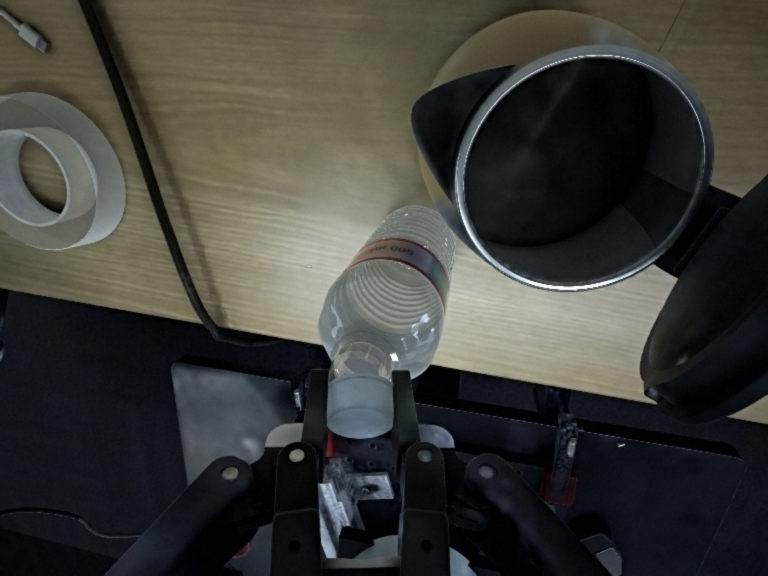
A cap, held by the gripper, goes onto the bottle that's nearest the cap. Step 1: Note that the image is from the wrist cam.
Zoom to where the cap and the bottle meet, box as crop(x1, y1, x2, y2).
crop(280, 340, 410, 470)
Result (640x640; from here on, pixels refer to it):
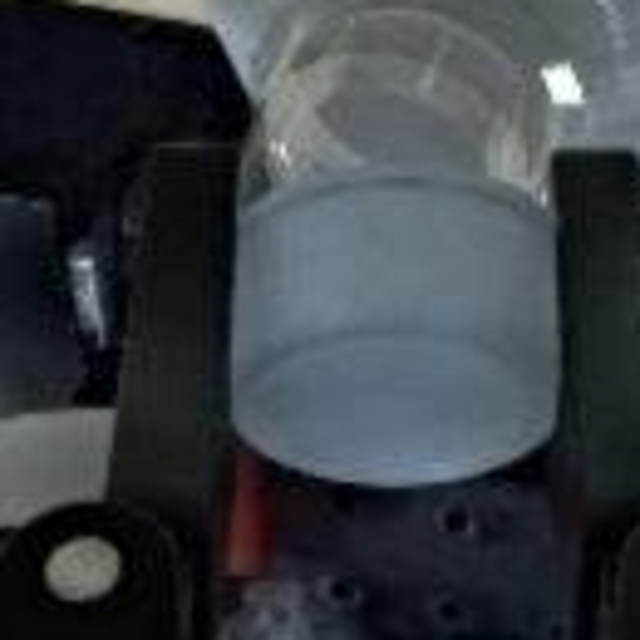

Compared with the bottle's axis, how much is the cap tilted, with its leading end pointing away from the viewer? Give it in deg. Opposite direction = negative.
-16.7

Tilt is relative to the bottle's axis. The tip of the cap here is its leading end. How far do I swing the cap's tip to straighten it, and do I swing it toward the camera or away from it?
16.7°, away from the camera
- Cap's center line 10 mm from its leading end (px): (396, 381)
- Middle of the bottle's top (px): (385, 185)
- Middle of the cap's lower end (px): (398, 267)
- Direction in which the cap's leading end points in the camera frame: [-0.03, -0.70, 0.72]
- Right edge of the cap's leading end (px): (573, 289)
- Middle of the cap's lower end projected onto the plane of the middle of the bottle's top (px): (427, 193)
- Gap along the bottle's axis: 10.3 mm
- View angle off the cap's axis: 57.6°

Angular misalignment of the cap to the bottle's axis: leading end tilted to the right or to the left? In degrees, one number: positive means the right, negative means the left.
-18.3

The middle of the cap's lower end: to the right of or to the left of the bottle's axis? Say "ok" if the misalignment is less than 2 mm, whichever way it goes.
Right

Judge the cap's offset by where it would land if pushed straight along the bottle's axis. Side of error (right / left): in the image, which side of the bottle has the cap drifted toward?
Right
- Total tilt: 24.6°
